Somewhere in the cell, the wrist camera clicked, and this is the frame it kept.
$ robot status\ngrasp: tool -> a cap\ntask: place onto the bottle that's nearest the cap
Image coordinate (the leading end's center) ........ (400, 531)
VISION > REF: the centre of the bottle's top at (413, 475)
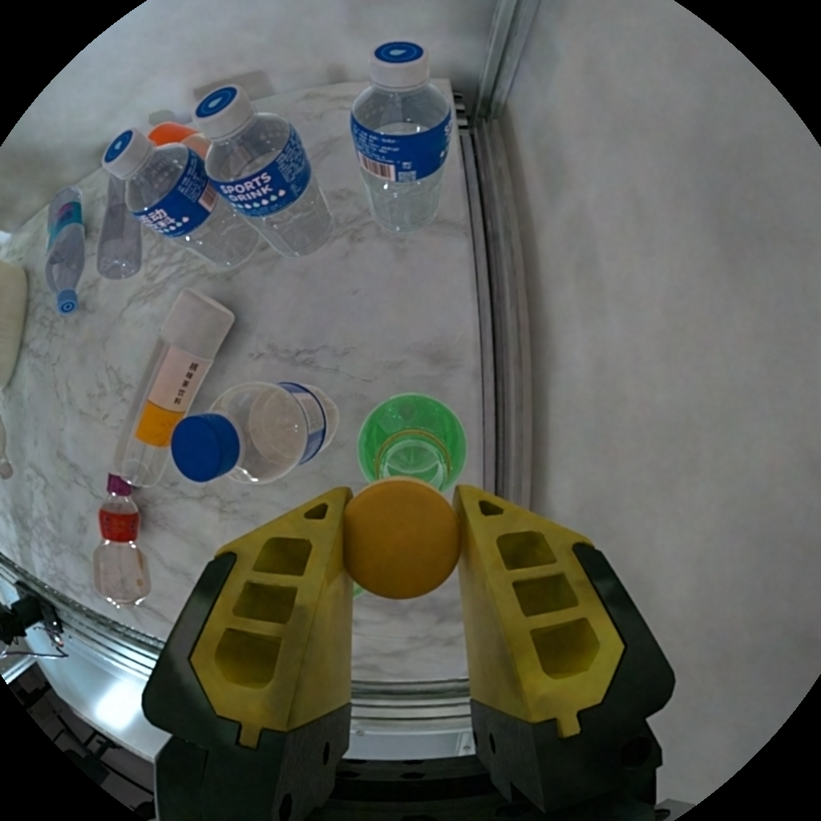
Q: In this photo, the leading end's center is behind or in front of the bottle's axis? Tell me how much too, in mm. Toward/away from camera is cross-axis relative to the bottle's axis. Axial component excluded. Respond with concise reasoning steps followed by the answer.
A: Leading end at (400, 531), bottle at (413, 475)
Gap along the axis ≈ 37.1 mm
Pushed straight on, it lands at (402, 491)
Its miss has a component of 16.5 px away from the viewer
Scale that way ≈ 2.6 px/mm
Offset = 16.5 / 2.6 = 6.3 mm
So: behind, 6.3 mm
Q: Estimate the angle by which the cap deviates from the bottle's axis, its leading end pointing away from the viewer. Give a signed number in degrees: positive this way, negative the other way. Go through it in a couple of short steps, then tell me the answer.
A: If it were straight, the cap would be seen about 24° from end-on
It's seen about 13° from end-on
Its rear end leans 24 - 13 = 11° toward the viewer, so its leading end points away from the viewer
So: 11
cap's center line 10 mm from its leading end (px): (399, 541)
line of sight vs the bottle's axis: 14°
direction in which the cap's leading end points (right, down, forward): [-0.01, 0.14, 0.99]
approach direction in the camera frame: [0.00, -0.05, 1.00]
